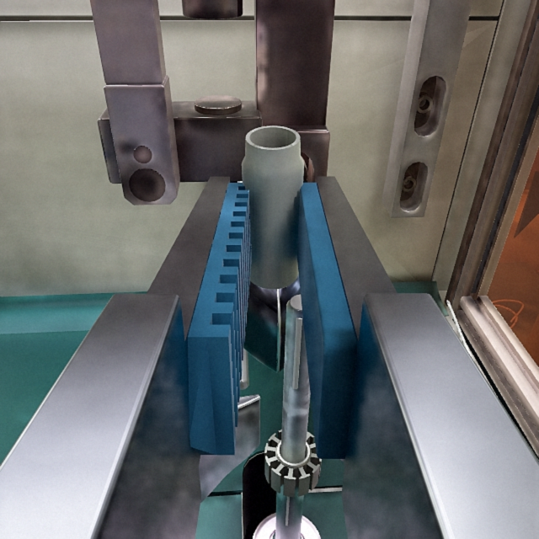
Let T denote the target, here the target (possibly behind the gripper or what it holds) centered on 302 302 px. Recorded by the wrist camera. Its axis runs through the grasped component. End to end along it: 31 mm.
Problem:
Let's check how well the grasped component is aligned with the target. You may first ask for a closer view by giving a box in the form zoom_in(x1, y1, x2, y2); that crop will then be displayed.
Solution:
zoom_in(140, 130, 400, 390)
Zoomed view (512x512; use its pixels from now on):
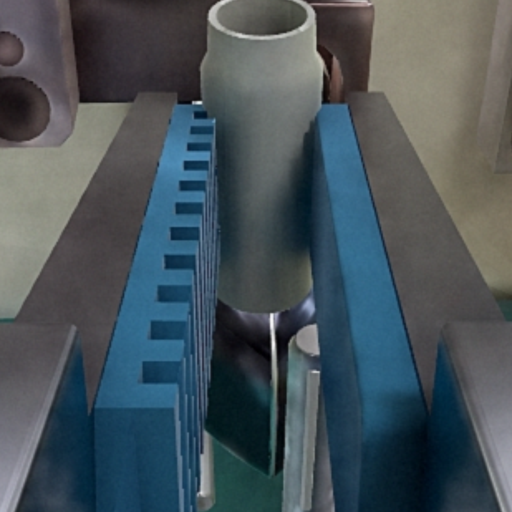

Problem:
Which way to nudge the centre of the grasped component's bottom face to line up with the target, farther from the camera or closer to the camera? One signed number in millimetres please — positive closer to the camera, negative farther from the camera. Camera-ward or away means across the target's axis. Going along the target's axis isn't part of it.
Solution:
-4.9

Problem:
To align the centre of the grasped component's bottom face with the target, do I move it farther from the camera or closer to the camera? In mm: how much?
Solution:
4.9 mm farther
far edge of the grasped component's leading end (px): [263, 249]
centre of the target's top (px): [320, 339]

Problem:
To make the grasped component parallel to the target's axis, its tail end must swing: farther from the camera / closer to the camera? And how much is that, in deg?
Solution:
6° farther
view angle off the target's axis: 51°
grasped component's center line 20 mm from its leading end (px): [261, 120]
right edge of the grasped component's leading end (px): [312, 283]
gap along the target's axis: 11.5 mm
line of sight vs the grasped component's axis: 49°
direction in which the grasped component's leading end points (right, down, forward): [0.00, 0.76, 0.65]

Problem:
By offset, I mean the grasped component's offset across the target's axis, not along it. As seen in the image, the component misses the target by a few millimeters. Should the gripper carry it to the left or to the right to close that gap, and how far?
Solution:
To the right, 6.9 mm

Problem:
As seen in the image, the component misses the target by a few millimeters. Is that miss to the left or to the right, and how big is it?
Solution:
To the left, 6.9 mm
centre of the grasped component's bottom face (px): [261, 282]
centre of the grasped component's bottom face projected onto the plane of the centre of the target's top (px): [260, 363]
